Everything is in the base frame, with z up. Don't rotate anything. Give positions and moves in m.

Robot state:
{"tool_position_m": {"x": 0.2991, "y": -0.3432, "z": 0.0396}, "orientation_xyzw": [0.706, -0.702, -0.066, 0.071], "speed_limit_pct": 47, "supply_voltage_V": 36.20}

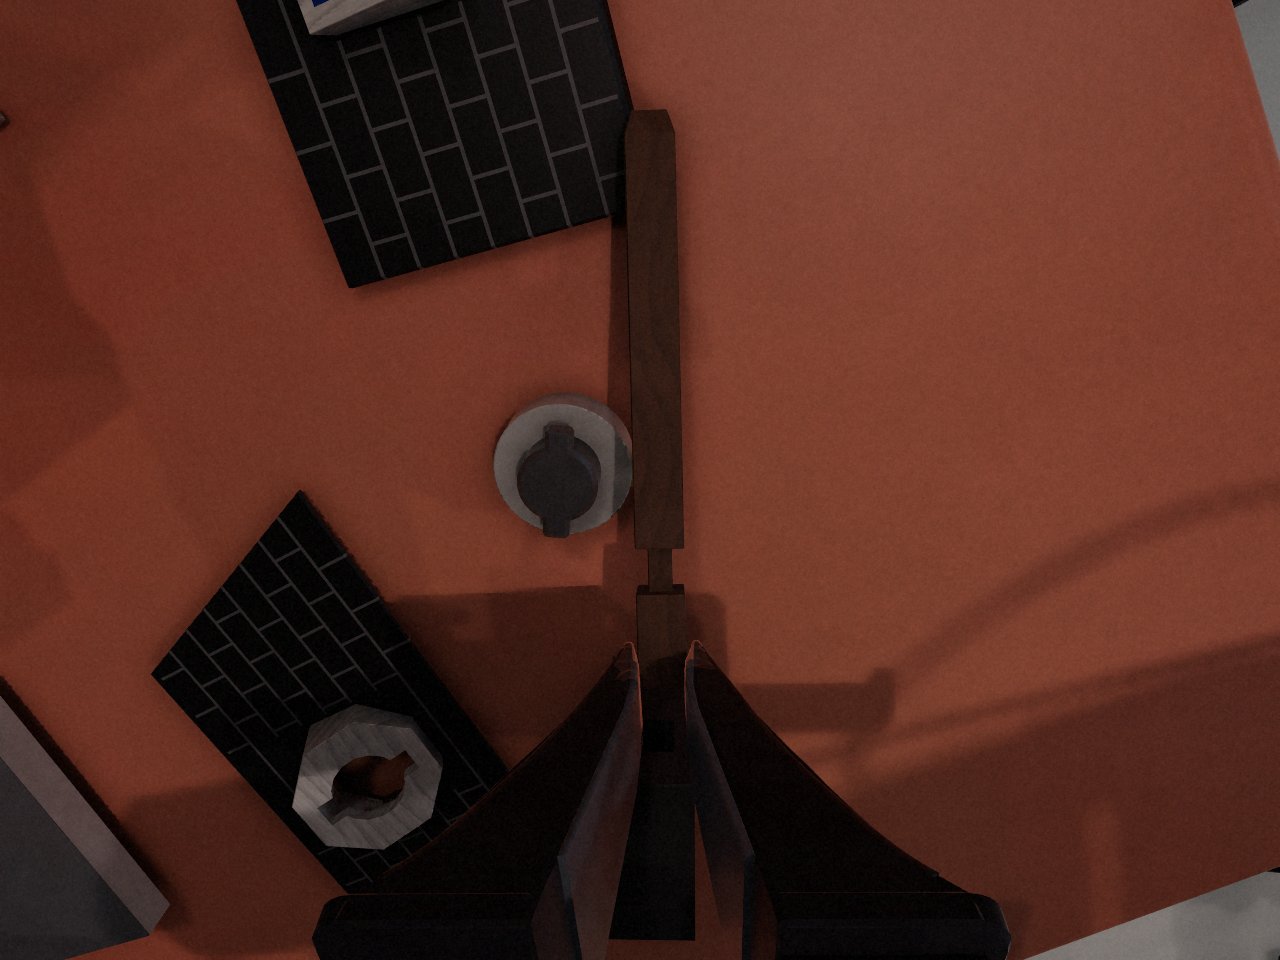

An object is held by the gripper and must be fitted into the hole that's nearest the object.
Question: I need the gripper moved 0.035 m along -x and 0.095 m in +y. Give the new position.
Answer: {"x": 0.2641, "y": -0.2482, "z": 0.0396}
